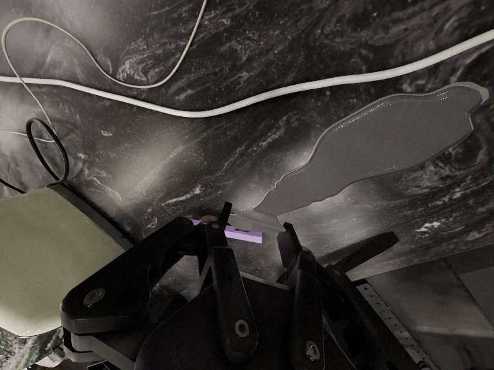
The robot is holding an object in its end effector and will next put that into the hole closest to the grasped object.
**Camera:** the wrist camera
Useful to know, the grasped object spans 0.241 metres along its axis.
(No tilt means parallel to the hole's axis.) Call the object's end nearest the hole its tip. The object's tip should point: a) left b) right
b
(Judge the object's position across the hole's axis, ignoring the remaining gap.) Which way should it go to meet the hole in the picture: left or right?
Right
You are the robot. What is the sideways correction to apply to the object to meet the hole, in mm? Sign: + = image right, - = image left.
+4.5 mm
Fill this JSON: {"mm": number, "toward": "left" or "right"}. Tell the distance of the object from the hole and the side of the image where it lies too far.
{"mm": 4.5, "toward": "left"}
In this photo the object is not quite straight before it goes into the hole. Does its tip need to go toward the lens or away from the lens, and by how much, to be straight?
Toward the lens, 19°
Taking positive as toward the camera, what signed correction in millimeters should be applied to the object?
+2.7 mm
